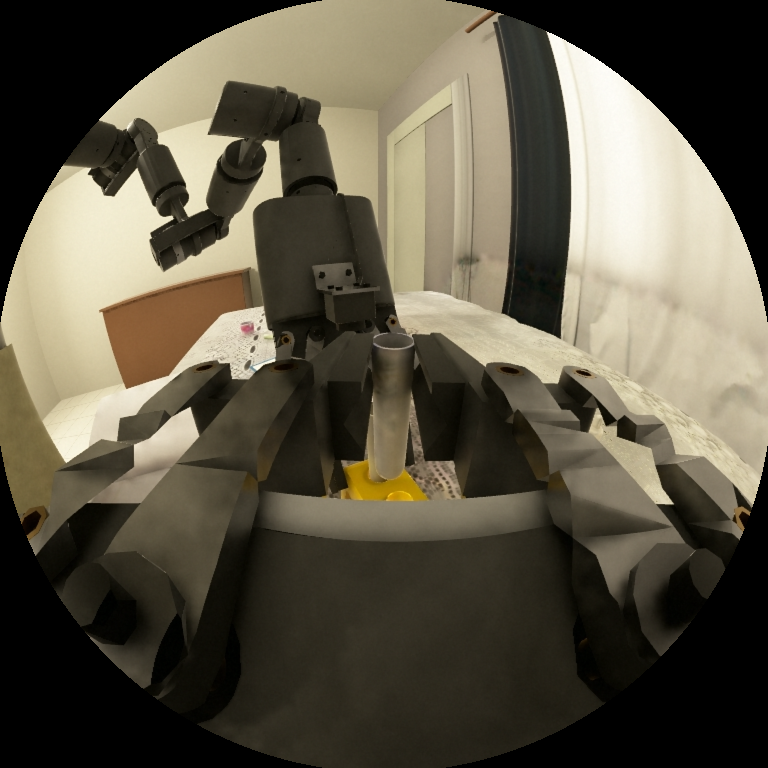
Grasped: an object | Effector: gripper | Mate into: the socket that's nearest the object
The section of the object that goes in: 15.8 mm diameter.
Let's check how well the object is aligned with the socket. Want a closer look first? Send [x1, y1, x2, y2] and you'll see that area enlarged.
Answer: [320, 380, 480, 540]
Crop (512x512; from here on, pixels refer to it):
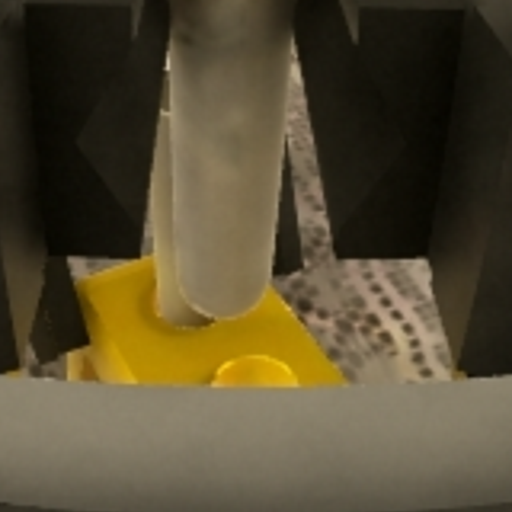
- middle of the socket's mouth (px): (255, 388)
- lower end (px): (222, 294)
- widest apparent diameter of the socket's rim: 83 px
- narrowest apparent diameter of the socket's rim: 65 px
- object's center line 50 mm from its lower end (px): (230, 54)
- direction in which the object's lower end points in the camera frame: [-0.01, 0.85, 0.53]
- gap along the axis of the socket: 28 mm
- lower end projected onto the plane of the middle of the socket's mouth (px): (220, 388)
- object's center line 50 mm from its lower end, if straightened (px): (227, 43)
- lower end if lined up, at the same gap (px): (261, 294)
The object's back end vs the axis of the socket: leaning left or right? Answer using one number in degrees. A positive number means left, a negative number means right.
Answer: -1
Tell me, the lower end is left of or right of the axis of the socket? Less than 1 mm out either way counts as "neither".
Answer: left
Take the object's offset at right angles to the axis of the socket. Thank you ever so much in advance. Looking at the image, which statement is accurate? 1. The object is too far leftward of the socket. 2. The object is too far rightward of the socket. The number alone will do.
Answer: 1
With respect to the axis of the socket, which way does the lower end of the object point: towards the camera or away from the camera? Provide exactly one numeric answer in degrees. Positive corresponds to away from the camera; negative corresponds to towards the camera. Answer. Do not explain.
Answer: 3
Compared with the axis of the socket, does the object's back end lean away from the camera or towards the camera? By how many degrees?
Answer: towards, 3 deg
